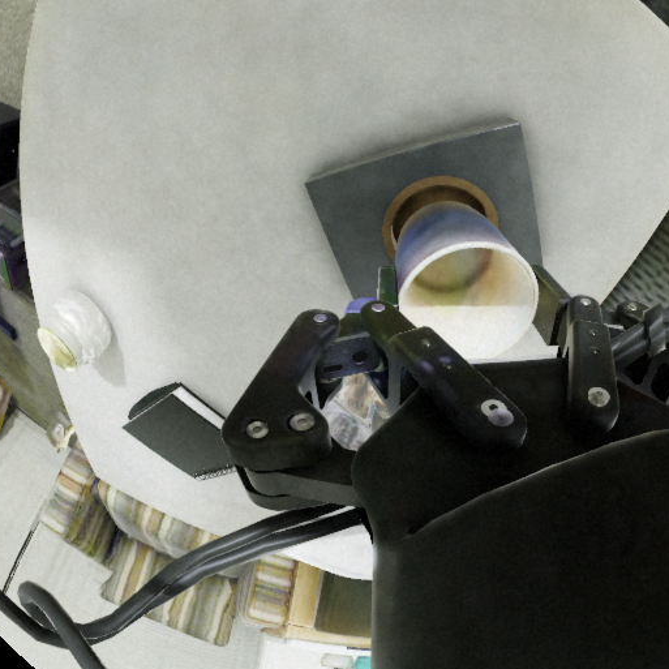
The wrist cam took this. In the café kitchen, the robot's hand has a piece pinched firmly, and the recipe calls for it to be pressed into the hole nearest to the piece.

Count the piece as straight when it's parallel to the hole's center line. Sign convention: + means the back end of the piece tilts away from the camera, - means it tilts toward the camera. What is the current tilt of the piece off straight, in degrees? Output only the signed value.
-1.5

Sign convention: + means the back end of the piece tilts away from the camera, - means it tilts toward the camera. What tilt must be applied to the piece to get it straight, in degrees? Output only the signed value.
+1.5

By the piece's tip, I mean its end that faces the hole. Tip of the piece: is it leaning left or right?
Left.
